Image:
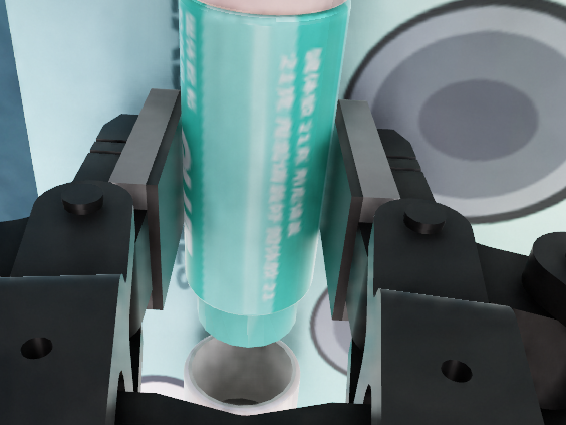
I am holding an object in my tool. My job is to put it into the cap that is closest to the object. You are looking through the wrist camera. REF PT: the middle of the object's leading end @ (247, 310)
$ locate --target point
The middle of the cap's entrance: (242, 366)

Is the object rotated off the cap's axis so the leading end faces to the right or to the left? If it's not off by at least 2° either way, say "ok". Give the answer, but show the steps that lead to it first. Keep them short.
Leading end at (247, 310)
50 mm back along its center line: (259, 87)
If it were straight, that would be at (257, 78)
The difference has a component of 2.7 px to the right
At about 6.11 px/mm, that's 2.7 / 6.11 = 0.4 mm
Its back end leans asin(0.4 / 50) = 0° that way
So: ok
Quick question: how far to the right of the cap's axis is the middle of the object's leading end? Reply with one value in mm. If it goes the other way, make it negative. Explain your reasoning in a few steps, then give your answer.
Leading end at (247, 310), cap at (242, 366)
Gap along the axis ≈ 14.1 mm
Pushed straight in, it lands at (245, 358)
Its miss has a component of 2.3 px to the right
Scale that way ≈ 4.51 px/mm
Offset = 2.3 / 4.51 = 0.5 mm
So: +0.5
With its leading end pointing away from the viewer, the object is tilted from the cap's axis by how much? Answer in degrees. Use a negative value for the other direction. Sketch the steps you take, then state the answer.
If it were straight, the object would be seen about 50° from end-on
It's seen about 46° from end-on
Its back end leans 50 - 46 = 4° toward the viewer, so its leading end points away from the viewer
So: +4
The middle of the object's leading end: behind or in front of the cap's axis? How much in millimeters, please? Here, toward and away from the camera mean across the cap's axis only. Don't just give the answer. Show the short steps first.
Leading end at (247, 310), cap at (242, 366)
Gap along the axis ≈ 14.1 mm
Pushed straight in, it lands at (245, 358)
Its miss has a component of 7.8 px away from the viewer
Scale that way ≈ 3.23 px/mm
Offset = 7.8 / 3.23 = 2.4 mm
So: 2.4 mm behind
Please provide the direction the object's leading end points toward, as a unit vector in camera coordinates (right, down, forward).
[-0.05, 0.78, 0.62]
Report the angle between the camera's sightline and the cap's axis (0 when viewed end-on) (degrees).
45
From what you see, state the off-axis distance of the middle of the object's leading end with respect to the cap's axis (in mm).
2.5
